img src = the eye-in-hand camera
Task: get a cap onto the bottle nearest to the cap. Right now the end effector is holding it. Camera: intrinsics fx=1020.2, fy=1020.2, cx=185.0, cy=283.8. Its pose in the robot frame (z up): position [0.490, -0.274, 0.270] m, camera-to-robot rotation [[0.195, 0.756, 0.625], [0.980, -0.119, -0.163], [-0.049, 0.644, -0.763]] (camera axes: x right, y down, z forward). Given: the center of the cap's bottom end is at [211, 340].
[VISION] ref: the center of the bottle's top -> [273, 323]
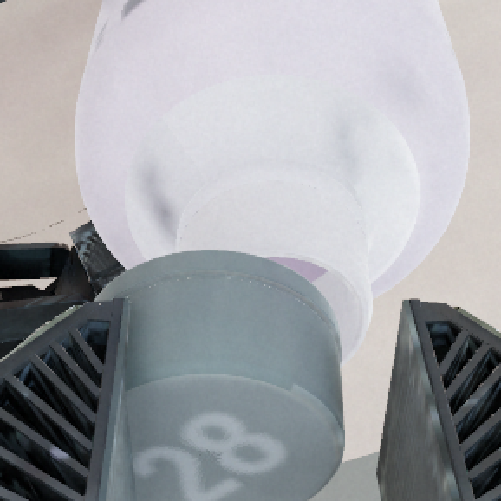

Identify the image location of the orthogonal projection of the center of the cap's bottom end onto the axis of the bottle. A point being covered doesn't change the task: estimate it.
[274, 365]
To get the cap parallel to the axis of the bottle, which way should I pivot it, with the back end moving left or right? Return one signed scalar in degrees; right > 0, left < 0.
-1
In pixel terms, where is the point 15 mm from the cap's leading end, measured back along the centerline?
[209, 441]
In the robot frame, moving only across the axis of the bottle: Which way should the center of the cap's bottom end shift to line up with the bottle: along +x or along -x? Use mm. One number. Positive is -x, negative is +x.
-5.3
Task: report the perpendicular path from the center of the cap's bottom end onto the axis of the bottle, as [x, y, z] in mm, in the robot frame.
[5.3, 7.0, 0.0]
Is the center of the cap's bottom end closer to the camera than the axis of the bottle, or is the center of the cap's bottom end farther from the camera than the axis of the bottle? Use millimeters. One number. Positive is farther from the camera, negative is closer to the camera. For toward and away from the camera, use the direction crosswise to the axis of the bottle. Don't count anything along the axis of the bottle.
-4.1
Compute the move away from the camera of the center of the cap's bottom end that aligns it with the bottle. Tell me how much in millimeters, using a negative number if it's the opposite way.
4.1
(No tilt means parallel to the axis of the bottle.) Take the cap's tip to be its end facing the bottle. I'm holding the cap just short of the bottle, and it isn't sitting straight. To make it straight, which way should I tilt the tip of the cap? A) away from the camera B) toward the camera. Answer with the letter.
A
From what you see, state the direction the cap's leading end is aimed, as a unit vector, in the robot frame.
[-0.09, 0.00, -1.00]
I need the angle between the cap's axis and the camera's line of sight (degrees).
48 deg
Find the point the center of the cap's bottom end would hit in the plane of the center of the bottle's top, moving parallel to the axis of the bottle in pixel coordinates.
[212, 298]
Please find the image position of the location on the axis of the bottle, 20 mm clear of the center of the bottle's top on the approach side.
[276, 442]
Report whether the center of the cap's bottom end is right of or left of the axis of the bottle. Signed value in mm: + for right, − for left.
-7.8
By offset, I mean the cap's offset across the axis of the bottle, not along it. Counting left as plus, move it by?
-7.8 mm
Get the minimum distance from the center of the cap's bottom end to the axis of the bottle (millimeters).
8.8 mm
